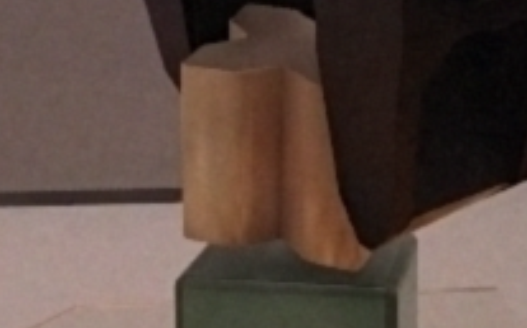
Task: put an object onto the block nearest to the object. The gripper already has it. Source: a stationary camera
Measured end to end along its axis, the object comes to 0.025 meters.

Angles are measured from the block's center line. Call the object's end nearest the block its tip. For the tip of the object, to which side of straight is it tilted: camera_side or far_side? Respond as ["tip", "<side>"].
["tip", "far_side"]
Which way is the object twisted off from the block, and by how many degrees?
Clockwise, 9°
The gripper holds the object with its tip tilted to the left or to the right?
The tip is tilted to the left.
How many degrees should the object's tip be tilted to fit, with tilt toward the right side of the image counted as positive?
2°
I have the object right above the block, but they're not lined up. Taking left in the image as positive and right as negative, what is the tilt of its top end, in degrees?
-2°
